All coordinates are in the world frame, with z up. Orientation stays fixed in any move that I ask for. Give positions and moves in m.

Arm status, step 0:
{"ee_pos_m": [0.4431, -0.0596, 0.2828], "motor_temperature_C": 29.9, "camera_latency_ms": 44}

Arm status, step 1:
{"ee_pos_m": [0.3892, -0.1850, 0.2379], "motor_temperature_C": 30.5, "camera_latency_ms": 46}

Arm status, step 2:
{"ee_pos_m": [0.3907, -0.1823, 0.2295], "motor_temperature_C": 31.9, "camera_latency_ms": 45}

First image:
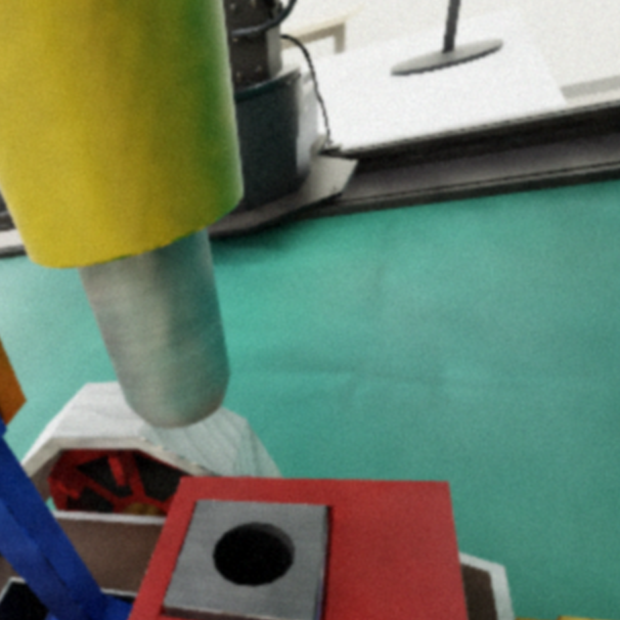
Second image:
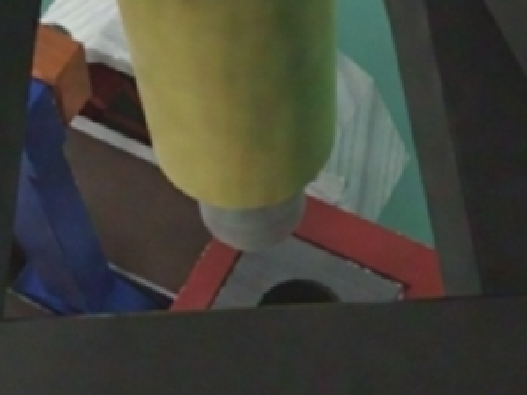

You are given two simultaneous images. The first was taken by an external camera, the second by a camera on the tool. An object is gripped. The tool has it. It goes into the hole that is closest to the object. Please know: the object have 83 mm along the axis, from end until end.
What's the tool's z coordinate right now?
0.2295 m
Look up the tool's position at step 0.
[0.4431, -0.0596, 0.2828]
